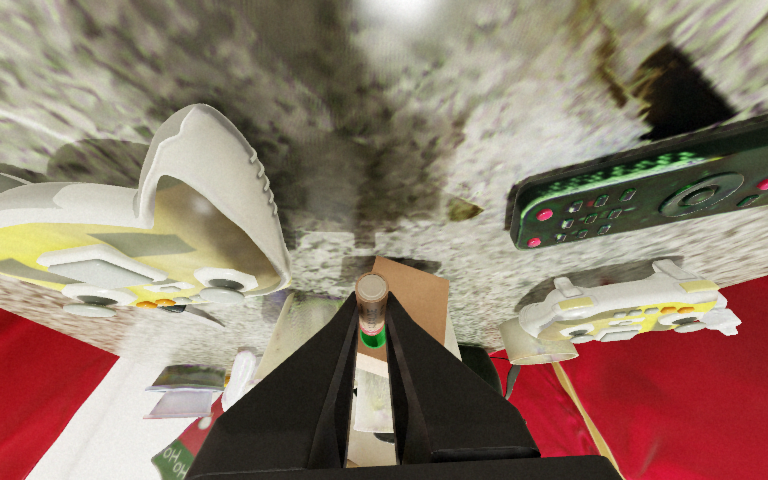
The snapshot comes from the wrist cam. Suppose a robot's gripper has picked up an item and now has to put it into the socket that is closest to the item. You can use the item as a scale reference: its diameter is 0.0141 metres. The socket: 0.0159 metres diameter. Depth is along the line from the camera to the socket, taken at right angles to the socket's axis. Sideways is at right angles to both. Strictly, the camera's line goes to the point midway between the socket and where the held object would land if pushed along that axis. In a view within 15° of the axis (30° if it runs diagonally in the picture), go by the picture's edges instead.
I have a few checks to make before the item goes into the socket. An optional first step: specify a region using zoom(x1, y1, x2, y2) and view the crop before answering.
zoom(330, 270, 430, 370)
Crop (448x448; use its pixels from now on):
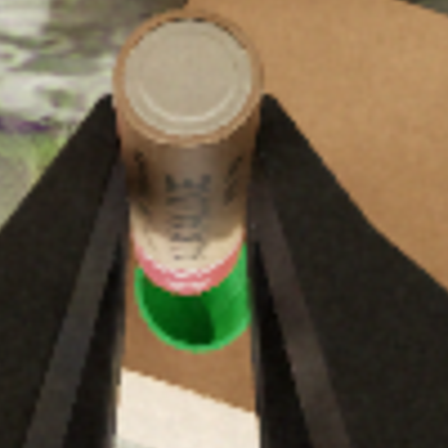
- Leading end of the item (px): [188, 241]
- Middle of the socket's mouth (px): [197, 283]
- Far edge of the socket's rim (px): [225, 235]
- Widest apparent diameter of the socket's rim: 120 px
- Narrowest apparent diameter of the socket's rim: 111 px
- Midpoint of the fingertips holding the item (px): [187, 136]
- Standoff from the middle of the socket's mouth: 10.5 mm
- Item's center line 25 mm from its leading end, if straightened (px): [224, 173]
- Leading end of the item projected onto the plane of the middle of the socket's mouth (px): [175, 264]
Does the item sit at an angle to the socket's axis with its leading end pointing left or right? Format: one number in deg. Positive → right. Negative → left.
8
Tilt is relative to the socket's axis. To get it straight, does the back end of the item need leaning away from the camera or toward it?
Away from the camera
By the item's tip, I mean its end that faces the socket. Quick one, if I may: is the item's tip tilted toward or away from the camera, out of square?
Away
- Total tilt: 10 deg
